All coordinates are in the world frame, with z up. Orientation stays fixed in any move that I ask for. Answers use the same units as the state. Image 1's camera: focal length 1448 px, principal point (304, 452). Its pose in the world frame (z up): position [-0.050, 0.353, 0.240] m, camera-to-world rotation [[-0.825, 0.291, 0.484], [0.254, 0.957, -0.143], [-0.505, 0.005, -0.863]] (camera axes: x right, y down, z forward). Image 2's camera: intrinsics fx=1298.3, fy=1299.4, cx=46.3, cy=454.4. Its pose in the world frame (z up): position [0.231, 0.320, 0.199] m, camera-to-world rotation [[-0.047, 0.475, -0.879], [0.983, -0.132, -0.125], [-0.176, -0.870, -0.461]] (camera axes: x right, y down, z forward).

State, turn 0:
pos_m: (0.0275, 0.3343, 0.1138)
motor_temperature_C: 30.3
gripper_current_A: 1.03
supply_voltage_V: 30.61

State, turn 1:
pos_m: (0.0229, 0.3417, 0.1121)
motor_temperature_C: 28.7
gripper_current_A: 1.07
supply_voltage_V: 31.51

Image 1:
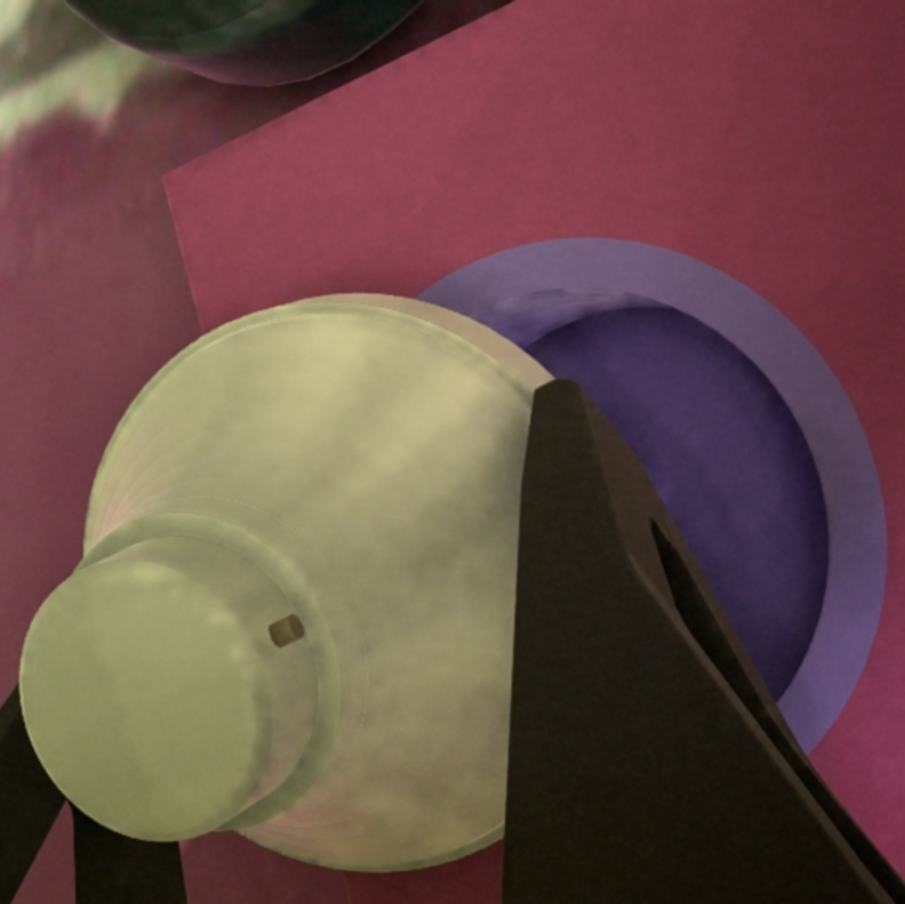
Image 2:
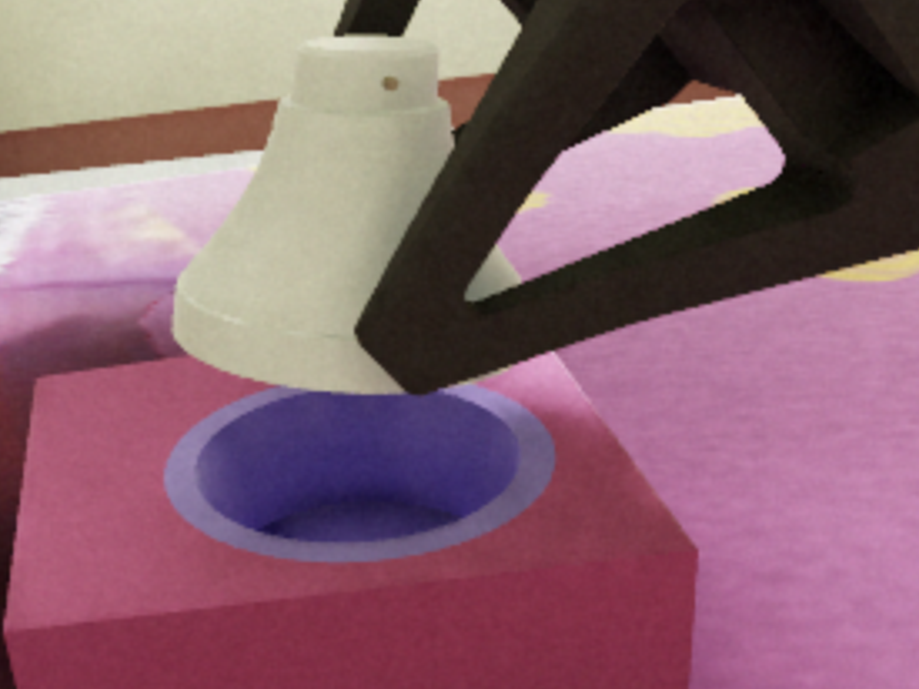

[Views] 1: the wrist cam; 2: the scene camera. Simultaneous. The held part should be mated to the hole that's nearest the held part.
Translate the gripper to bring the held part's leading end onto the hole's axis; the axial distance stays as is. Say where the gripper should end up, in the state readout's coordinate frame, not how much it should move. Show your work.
Now at (0.0229, 0.3417, 0.1121)
Move by (-0.0115, 0.0010, 0.0000)
x: 0.0229 - 0.0115 = 0.0114
y: 0.3417 + 0.0010 = 0.3427
z: 0.1121 + 0.0000 = 0.1121
Answer: (0.0114, 0.3427, 0.1121)
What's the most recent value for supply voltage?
31.51 V
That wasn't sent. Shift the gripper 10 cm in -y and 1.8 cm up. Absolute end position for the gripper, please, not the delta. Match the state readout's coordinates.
(0.0229, 0.2417, 0.1301)
